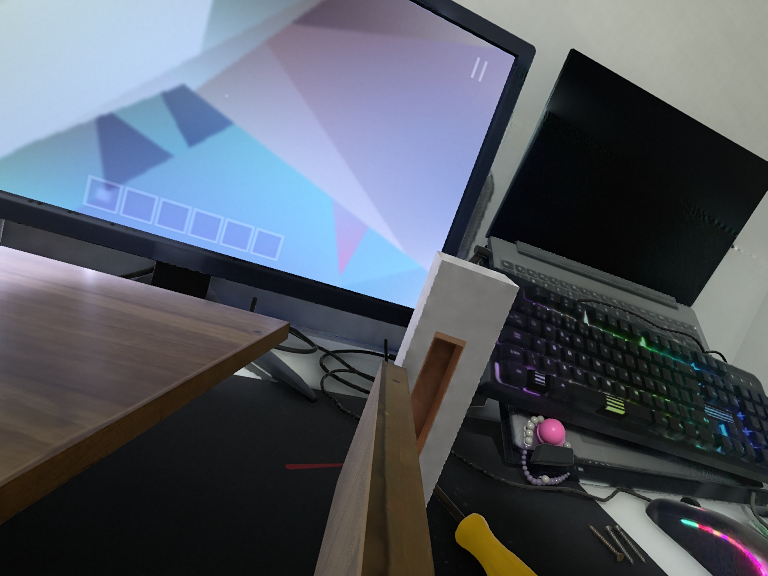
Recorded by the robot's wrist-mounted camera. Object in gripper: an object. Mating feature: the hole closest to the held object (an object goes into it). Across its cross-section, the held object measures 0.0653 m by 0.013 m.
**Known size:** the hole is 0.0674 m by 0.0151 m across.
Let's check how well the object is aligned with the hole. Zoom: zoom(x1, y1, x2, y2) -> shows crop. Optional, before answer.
zoom(200, 226, 550, 576)
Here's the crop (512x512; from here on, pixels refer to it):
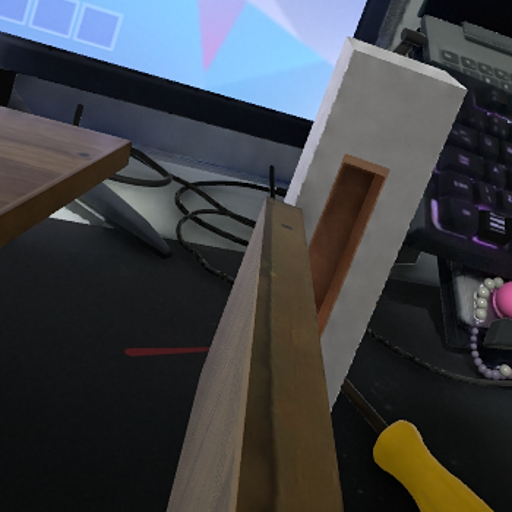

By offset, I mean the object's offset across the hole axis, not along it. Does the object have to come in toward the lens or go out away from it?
in

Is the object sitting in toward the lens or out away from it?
out

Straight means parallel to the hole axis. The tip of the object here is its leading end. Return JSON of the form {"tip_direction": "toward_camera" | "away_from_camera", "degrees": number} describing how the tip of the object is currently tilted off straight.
{"tip_direction": "away_from_camera", "degrees": 8}

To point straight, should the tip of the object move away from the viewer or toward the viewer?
toward

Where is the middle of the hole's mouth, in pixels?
(330, 255)

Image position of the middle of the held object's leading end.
(251, 291)

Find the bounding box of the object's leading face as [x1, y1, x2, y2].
[200, 195, 302, 386]

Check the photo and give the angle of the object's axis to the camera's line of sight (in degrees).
20

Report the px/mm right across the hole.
2.8

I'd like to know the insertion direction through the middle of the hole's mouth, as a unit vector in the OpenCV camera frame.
[0.05, -0.20, 0.98]

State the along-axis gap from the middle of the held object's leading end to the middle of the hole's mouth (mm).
13.0

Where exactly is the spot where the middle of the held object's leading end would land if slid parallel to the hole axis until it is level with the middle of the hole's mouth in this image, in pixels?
(254, 274)
